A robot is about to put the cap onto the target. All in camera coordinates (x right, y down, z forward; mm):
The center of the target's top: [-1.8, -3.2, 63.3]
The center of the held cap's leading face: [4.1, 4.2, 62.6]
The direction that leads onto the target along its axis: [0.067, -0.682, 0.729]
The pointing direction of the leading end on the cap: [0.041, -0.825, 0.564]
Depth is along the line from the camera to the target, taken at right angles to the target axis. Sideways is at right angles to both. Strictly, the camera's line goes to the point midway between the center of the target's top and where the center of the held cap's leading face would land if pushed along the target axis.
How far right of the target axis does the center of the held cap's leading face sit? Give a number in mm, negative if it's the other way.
+6.5
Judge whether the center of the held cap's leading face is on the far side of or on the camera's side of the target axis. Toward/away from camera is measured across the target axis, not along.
far side
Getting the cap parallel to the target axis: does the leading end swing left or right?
right
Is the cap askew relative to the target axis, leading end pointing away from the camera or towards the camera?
towards
